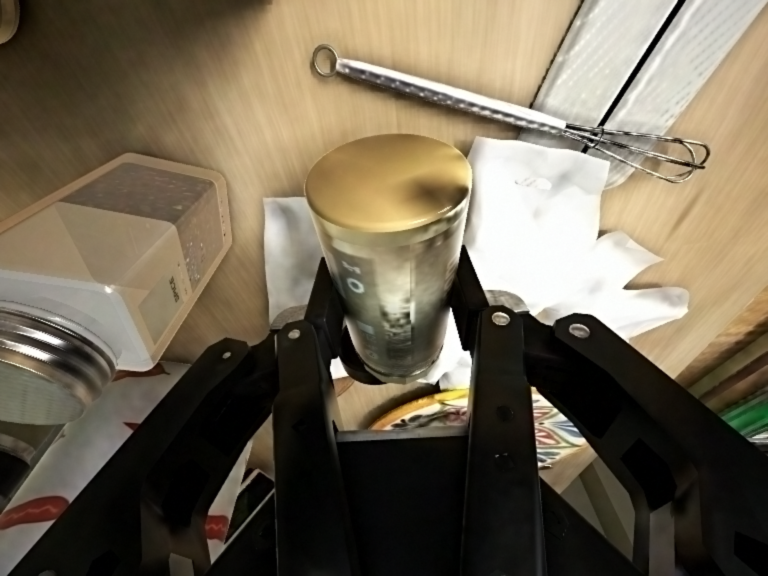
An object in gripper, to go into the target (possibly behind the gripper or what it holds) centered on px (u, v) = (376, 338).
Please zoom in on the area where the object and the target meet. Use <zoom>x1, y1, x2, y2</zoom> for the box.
<zoom>200, 80, 640, 520</zoom>
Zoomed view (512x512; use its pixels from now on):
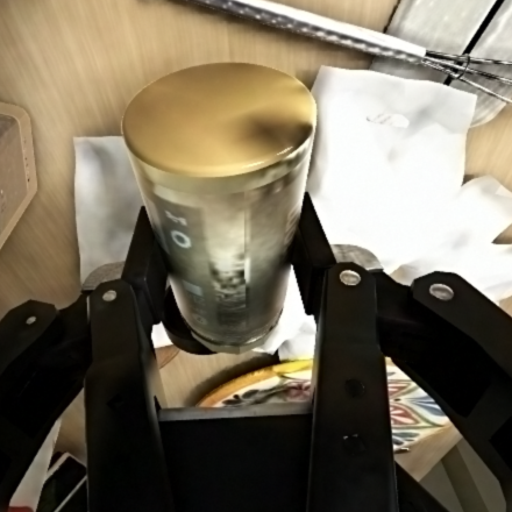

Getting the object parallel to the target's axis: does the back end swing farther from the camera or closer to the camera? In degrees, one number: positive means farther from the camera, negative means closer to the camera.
13

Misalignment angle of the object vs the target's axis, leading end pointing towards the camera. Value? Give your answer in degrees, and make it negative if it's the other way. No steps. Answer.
-13

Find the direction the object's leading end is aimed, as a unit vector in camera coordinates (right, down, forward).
[0.08, 0.62, 0.78]

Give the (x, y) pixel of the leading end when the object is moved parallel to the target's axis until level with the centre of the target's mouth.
[234, 322]

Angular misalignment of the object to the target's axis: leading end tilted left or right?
left

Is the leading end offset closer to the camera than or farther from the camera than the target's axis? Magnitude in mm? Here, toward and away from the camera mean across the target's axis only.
closer, 19 mm

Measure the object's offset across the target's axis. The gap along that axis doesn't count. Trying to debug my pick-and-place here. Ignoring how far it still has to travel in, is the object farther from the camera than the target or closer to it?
Closer

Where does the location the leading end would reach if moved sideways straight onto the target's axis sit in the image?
[202, 286]

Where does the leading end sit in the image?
[231, 308]

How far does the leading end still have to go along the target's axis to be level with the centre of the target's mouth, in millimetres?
11 mm

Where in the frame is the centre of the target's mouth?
[205, 300]
